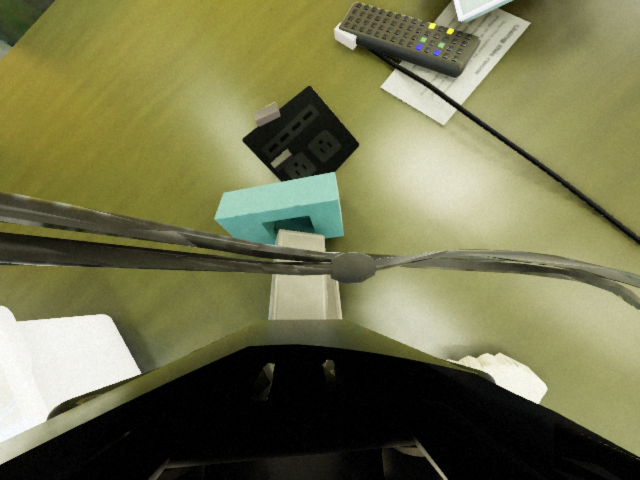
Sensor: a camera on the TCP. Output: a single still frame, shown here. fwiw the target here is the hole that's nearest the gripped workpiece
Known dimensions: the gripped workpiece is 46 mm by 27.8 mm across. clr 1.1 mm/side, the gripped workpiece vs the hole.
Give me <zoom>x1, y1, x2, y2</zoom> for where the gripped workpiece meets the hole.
<zoom>210, 180, 390, 360</zoom>
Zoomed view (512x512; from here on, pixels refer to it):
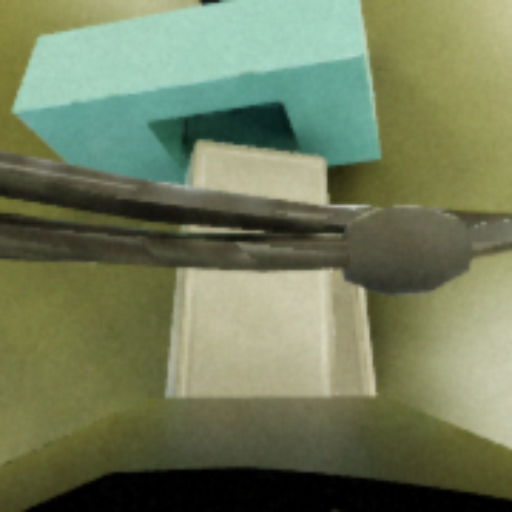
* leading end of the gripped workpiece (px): (254, 165)
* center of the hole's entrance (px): (226, 137)
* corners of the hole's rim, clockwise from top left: (144, 122), (282, 100), (301, 151), (180, 168)
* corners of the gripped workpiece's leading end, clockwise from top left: (195, 137), (326, 155), (302, 187), (186, 174)
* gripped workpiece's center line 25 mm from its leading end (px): (252, 230)
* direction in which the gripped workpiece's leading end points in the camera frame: [-0.03, -0.89, 0.45]
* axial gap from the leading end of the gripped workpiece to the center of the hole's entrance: 6.9 mm
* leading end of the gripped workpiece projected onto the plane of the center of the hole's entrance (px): (254, 149)
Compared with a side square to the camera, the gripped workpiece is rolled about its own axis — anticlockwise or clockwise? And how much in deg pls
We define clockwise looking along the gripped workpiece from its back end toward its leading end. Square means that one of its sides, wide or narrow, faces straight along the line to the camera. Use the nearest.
12° clockwise
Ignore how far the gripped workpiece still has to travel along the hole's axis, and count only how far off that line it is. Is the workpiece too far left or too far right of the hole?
right
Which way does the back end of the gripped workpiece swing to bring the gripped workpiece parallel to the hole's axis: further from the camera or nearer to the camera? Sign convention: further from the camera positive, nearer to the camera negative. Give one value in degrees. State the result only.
-6
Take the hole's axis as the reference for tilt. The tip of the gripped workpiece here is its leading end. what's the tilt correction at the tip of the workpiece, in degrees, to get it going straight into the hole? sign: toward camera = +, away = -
-6°
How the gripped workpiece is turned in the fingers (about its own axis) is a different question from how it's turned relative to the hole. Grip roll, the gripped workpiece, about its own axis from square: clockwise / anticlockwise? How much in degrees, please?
13° clockwise
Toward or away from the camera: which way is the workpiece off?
Away from the camera
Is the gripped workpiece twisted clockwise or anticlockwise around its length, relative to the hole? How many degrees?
30° clockwise
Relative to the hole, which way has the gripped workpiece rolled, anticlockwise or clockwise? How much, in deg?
30° clockwise
